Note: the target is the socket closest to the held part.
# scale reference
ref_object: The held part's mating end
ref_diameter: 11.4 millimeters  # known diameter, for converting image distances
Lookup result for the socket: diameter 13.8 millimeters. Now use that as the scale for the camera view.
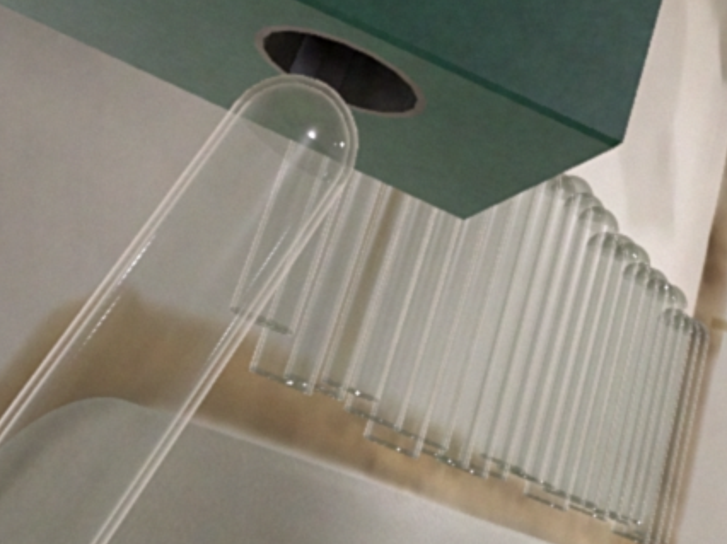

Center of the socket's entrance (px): x=338, y=73
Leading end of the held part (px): x=327, y=89
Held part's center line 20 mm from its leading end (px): x=187, y=289
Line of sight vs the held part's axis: 72.4°

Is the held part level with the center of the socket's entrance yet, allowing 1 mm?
Yes
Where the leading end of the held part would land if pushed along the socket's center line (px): x=329, y=84

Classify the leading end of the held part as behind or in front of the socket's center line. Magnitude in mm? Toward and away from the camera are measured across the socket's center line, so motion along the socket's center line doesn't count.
3.5 mm behind

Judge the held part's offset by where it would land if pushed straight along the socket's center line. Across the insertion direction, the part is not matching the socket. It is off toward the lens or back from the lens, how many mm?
Back from the lens, 3.5 mm.

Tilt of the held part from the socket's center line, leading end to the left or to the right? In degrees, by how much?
12.0° right

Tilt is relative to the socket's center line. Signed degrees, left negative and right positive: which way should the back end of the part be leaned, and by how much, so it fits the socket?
+12.0°
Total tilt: 12.0°
